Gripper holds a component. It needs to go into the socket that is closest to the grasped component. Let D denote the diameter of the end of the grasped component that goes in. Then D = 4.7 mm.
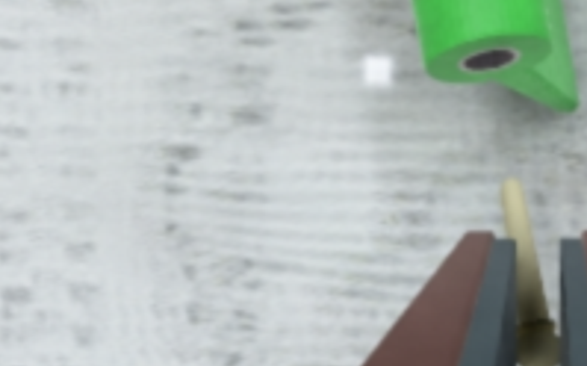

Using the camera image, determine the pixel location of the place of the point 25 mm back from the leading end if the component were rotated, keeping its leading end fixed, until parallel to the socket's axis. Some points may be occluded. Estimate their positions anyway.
[539, 341]

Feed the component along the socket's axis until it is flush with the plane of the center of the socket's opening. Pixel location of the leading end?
[488, 56]

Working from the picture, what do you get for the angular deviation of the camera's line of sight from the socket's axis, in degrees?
72 deg

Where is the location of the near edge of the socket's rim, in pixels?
[487, 51]

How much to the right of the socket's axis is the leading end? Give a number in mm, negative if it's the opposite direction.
-0.1

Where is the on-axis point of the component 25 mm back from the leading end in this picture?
[536, 338]

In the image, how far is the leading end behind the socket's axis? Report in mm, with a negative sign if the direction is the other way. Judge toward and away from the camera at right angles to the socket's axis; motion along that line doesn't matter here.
-1.8

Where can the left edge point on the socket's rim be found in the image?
[463, 65]

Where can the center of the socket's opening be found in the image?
[489, 60]

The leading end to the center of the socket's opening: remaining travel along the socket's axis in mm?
19.1 mm

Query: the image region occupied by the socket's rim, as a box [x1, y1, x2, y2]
[463, 50, 514, 70]

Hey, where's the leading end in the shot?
[510, 181]

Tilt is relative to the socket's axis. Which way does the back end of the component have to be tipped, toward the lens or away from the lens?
Away from the lens

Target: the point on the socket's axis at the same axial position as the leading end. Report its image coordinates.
[511, 183]
